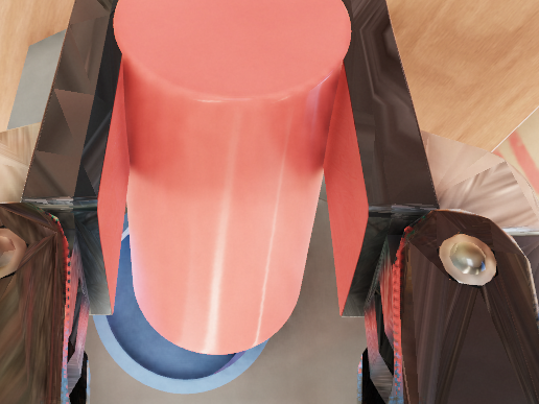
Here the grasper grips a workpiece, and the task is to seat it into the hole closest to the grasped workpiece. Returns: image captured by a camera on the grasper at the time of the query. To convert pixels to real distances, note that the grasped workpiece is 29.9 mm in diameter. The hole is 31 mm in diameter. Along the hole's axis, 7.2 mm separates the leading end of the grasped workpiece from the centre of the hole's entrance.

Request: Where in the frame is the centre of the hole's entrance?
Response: [188, 285]

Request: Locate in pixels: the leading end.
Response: [217, 272]

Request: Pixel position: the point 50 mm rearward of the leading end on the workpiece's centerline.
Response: [230, 74]

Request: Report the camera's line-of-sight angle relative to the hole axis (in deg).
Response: 13.9°

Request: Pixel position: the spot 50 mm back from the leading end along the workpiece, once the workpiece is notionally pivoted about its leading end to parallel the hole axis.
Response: [304, 192]

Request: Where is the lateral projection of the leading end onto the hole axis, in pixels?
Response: [195, 278]

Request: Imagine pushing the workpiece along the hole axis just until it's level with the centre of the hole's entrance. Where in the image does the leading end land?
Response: [209, 279]

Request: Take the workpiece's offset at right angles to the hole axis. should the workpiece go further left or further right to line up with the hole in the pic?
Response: further left

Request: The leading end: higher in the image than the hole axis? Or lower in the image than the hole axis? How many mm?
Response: Higher, 1.2 mm

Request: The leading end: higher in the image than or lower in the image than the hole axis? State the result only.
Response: Higher

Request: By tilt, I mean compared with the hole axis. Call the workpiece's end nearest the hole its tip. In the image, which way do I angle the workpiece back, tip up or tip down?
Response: Tip up
